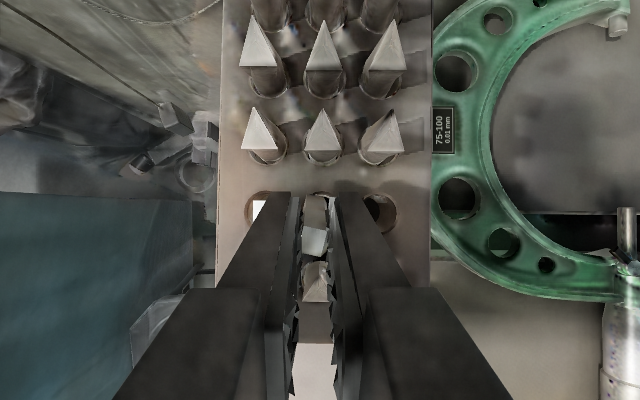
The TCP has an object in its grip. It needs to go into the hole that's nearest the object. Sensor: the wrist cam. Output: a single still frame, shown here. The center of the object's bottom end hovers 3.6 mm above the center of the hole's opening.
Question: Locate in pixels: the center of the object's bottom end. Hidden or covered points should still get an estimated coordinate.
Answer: (314, 205)
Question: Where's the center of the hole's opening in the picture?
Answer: (321, 213)
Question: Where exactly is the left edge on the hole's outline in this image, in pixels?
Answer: (301, 213)
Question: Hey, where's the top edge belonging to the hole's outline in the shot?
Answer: (321, 193)
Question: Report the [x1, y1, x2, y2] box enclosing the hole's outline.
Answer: [302, 193, 341, 232]
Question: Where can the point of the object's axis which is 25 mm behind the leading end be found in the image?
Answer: (314, 238)
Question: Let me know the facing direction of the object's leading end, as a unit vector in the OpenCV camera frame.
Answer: [-0.02, -0.27, 0.96]
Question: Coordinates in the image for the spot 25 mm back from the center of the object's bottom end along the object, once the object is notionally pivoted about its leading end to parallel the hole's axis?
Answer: (312, 204)
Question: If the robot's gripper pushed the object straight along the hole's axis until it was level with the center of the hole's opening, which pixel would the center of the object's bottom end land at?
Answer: (314, 205)
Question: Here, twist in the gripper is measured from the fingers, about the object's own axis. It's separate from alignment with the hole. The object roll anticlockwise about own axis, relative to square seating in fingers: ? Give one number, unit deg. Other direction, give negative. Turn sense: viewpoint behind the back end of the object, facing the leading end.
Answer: -13.2
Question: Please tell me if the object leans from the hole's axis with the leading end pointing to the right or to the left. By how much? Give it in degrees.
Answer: Left, 1.1°
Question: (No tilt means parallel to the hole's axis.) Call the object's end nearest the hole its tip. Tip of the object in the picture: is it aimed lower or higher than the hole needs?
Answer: higher
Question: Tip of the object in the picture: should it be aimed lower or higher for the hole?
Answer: lower
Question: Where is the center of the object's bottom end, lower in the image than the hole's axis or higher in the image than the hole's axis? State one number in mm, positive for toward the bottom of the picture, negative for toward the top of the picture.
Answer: -2.3
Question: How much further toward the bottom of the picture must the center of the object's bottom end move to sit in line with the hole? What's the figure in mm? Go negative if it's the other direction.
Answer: 2.3
